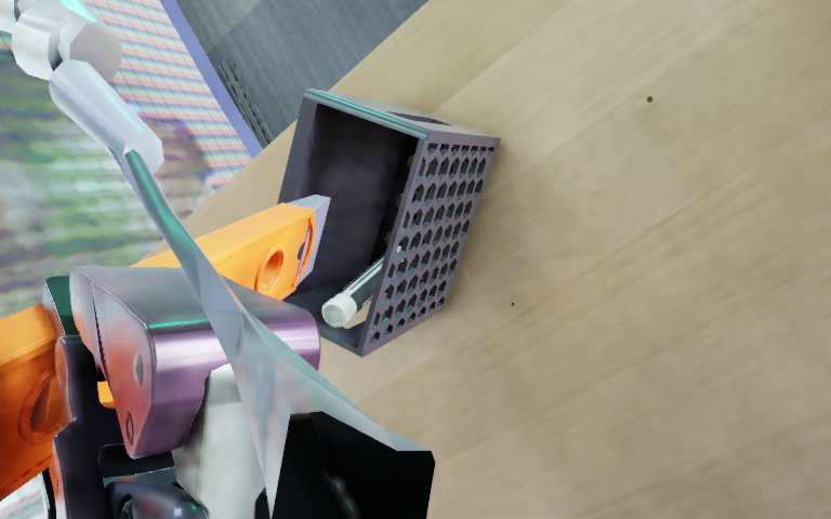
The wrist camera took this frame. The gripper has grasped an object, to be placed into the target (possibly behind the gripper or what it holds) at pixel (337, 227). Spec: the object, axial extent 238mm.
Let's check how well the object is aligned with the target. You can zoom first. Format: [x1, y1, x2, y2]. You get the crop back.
[30, 9, 540, 519]
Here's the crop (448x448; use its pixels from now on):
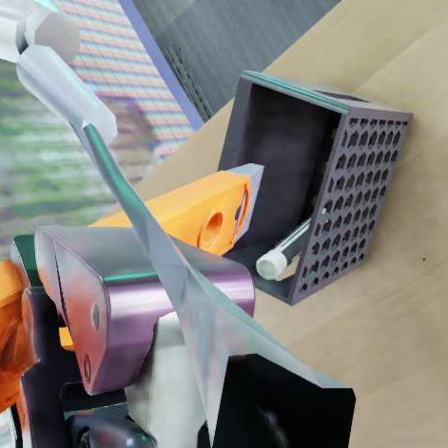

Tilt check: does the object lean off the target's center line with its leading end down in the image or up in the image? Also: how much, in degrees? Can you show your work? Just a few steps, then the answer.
Leading end at (249, 196)
50 mm back along its center line: (211, 219)
If it were straight, that would be at (195, 207)
The difference has a component of 15.0 px down in the image
At about 1.95 px/mm, that's 15.0 / 1.95 = 7.7 mm
Its back end leans asin(7.7 / 50) = 9° that way, so its leading end points up in the image
So: Up, 9°

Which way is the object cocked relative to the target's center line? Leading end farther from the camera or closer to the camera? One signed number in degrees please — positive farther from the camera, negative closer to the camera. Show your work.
Leading end at (249, 196)
50 mm back along its center line: (211, 219)
If it were straight, that would be at (195, 207)
The difference has a component of 11.4 px closer to the camera
At about 1.57 px/mm, that's 11.4 / 1.57 = 7.3 mm
Its back end leans asin(7.3 / 50) = 8° that way, so its leading end points farther from the camera
So: 8

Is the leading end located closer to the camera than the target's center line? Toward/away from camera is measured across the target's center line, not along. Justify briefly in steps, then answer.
Leading end at (249, 196), target at (270, 192)
Gap along the axis ≈ 29.3 mm
Pushed straight in, it lands at (274, 192)
Its miss has a component of 3.8 px closer to the camera
Scale that way ≈ 1.34 px/mm
Offset = 3.8 / 1.34 = 2.8 mm
So: Yes

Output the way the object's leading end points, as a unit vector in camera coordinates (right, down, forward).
[0.24, -0.27, 0.93]

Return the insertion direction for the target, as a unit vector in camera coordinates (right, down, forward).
[0.40, -0.14, 0.90]
